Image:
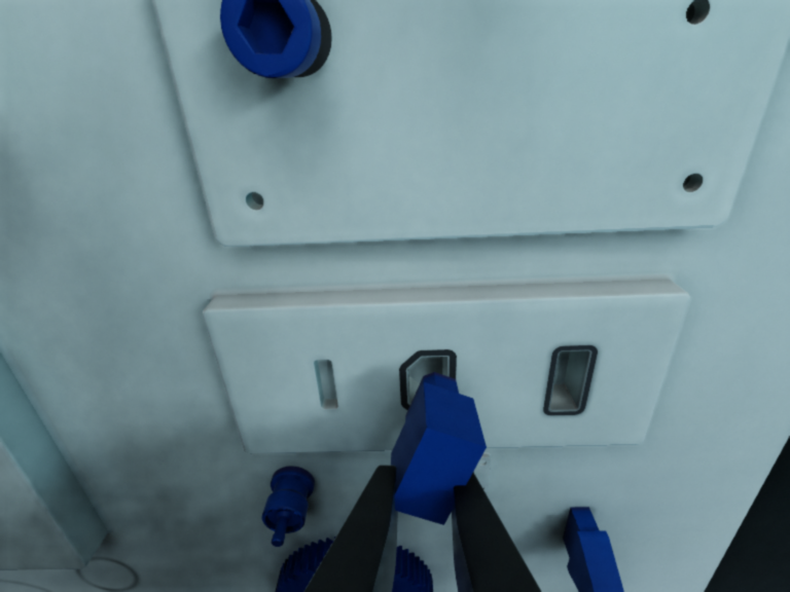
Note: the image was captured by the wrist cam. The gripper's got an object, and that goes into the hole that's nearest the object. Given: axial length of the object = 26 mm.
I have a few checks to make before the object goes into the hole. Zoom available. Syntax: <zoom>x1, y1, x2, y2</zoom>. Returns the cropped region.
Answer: <zoom>320, 280, 570, 530</zoom>
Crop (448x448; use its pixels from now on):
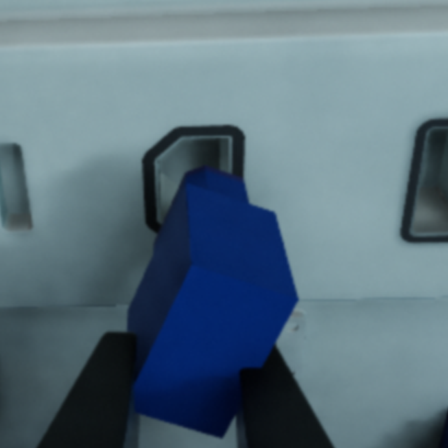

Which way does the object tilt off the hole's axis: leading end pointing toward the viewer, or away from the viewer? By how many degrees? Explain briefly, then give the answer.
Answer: Leading end at [195, 217]
20 mm back along its center line: [204, 316]
If it were straight, that would be at [205, 334]
The difference has a component of 16.5 px toward the viewer
At about 5.91 px/mm, that's 16.5 / 5.91 = 2.8 mm
Its back end leans asin(2.8 / 20) = 8° that way, so its leading end points away from the viewer
Final answer: away, 8°

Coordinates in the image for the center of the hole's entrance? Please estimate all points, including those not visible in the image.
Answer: [193, 190]

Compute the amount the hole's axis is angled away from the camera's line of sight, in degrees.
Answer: 40°

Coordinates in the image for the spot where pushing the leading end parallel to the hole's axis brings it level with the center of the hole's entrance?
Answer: [193, 192]

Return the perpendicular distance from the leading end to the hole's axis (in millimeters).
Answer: 0.2 mm
